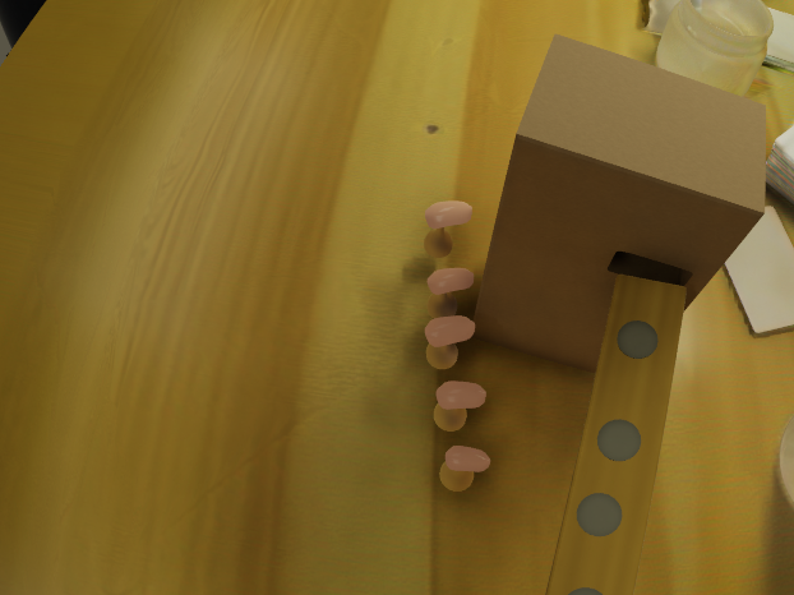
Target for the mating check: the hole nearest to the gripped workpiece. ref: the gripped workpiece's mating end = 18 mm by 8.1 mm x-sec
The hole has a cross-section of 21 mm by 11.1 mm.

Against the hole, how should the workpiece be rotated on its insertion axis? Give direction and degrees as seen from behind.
Clockwise 12°

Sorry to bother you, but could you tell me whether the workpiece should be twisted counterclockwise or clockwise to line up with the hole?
Clockwise

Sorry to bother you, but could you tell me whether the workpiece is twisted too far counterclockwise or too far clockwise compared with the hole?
Counterclockwise

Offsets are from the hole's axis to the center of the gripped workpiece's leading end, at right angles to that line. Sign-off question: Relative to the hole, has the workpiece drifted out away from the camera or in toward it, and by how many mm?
In toward the camera, 1.5 mm

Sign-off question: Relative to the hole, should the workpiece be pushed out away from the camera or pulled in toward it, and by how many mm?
Out away from the camera, 1.5 mm

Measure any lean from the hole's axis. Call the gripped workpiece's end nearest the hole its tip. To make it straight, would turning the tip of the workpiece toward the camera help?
No

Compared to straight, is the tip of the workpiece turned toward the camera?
Yes

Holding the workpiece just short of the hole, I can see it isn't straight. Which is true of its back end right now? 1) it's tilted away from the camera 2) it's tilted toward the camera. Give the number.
1

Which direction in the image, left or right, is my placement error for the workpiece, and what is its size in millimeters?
Right, 0.8 mm

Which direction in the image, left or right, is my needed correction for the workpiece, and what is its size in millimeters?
Left, 0.8 mm
